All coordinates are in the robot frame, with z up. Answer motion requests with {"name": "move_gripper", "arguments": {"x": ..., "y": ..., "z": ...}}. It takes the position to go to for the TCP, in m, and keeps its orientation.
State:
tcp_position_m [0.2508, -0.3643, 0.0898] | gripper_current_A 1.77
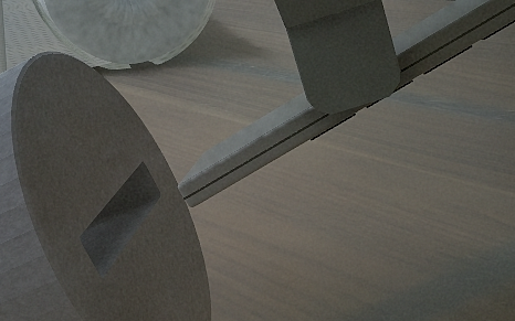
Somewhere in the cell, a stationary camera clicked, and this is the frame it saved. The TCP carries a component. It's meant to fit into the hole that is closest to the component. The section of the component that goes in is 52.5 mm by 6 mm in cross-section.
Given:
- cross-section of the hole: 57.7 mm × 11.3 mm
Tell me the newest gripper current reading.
1.77 A
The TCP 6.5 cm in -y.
{"name": "move_gripper", "arguments": {"x": 0.2508, "y": -0.4293, "z": 0.0898}}
